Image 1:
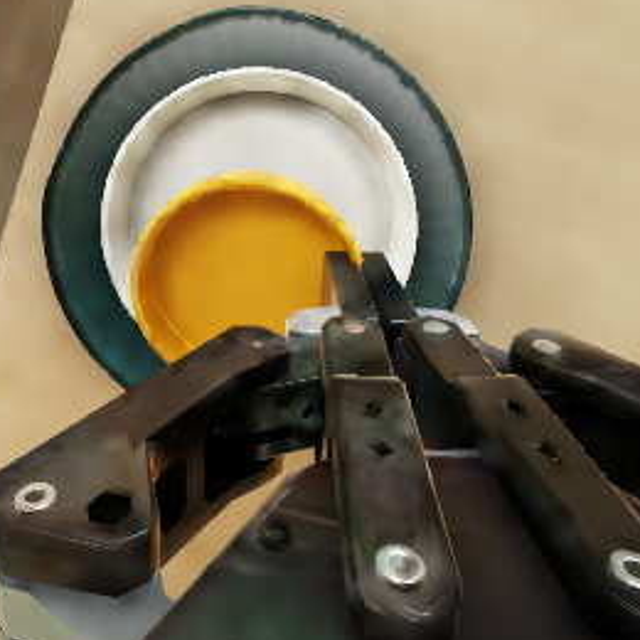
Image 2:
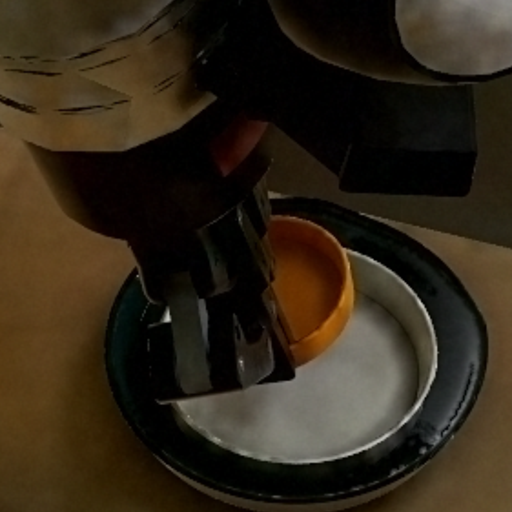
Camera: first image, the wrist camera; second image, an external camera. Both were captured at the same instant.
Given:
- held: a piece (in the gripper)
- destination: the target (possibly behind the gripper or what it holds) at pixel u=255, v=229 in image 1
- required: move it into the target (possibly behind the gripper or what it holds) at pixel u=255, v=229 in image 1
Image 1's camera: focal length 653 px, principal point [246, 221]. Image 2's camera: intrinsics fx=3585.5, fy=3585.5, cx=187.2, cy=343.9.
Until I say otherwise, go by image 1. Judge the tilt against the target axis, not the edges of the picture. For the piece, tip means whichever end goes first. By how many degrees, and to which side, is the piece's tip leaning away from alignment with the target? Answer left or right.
1.8 degrees, right
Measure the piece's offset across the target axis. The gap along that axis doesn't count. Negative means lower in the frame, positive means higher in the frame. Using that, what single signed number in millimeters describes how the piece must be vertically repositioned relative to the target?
+9 mm
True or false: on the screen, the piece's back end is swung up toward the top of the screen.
False
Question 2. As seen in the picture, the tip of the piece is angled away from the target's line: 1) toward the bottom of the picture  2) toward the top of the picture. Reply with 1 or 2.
2
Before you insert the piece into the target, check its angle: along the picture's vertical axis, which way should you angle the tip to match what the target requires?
Down
